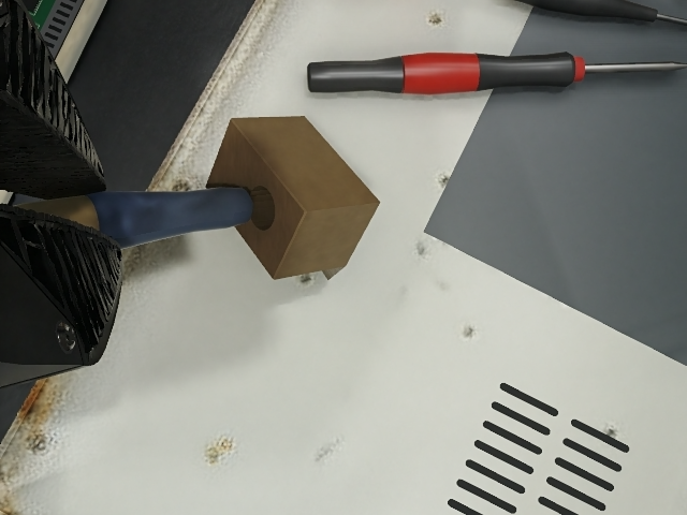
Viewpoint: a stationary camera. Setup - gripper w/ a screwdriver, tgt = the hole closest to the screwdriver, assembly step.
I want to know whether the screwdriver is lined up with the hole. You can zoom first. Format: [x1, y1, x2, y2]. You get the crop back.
[100, 110, 280, 290]
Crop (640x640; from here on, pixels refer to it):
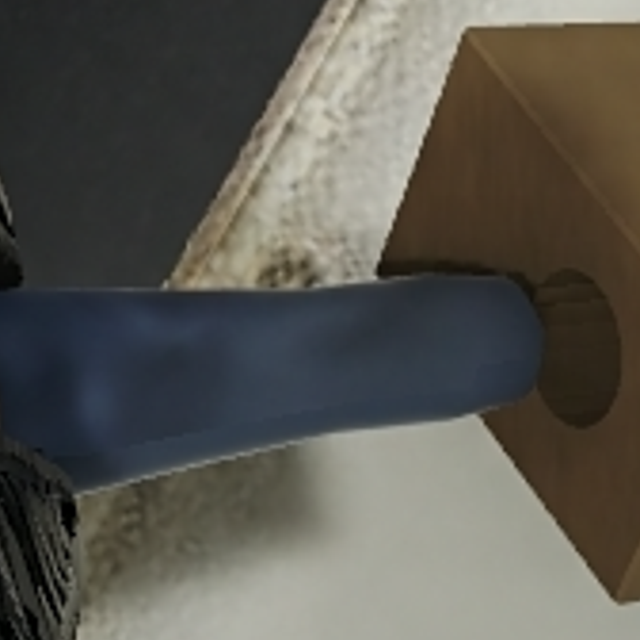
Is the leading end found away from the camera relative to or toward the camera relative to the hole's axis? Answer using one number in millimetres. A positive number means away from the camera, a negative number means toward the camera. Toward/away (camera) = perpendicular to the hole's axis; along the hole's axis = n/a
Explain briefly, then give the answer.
Leading end at [528, 337], hole at [573, 348]
Gap along the axis ≈ 2.0 mm
Pushed straight in, it lands at [549, 334]
Its miss has a component of 22.4 px away from the camera
Scale that way ≈ 7.86 px/mm
Offset = 22.4 / 7.86 = 2.8 mm
Answer: 2.8
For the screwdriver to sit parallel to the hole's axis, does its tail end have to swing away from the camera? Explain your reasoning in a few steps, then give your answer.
Leading end at [528, 337]
30 mm back along its center line: [157, 380]
If it were straight, that would be at [165, 378]
The difference has a component of 7.9 px away from the camera
At about 7.09 px/mm, that's 7.9 / 7.09 = 1.1 mm
Its tail end leans asin(1.1 / 30) = 2° that way, so its leading end points toward the camera
Answer: No
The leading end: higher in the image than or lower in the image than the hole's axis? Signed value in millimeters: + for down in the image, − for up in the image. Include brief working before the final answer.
Leading end at [528, 337], hole at [573, 348]
Gap along the axis ≈ 2.0 mm
Pushed straight in, it lands at [549, 334]
Its miss has a component of 16.9 px up in the image
Scale that way ≈ 13.51 px/mm
Offset = 16.9 / 13.51 = 1.3 mm
Answer: -1.3
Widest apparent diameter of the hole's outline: 159 px
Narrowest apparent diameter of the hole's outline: 92 px
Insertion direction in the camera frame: [0.74, -0.14, 0.66]
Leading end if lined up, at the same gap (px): [552, 351]
